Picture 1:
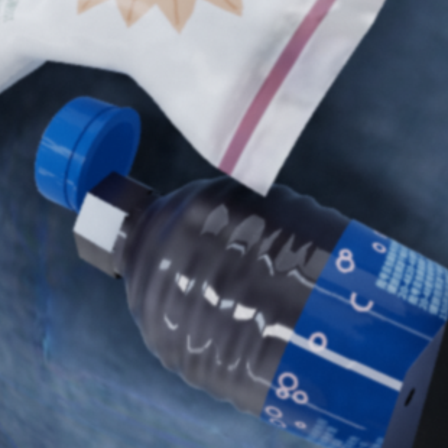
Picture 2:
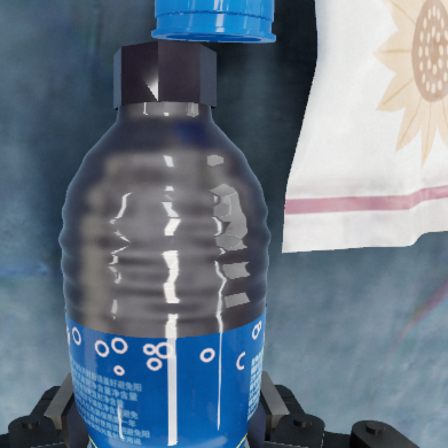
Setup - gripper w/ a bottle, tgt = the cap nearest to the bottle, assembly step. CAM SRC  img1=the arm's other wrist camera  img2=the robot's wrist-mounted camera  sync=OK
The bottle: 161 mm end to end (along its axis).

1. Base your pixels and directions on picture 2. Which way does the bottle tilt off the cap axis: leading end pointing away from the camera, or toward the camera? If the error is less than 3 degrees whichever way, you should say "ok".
Away
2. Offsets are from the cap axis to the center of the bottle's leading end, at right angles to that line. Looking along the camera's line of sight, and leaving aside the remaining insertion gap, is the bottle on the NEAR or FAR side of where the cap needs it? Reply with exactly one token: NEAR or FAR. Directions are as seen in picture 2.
NEAR
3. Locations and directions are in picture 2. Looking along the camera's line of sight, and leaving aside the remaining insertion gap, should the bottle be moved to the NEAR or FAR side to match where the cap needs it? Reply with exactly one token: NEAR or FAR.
FAR
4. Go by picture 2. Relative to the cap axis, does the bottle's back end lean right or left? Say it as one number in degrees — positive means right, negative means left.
+1
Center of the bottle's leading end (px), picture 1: x=104, y=215
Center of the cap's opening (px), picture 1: x=110, y=164
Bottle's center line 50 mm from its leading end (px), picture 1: x=246, y=290
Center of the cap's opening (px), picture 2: x=213, y=37
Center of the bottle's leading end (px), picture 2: x=164, y=53
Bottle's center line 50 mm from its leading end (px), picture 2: x=164, y=240
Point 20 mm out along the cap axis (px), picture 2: x=211, y=108
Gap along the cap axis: 4.7 mm
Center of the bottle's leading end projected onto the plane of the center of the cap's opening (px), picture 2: x=164, y=35
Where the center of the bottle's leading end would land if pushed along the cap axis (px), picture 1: x=91, y=210
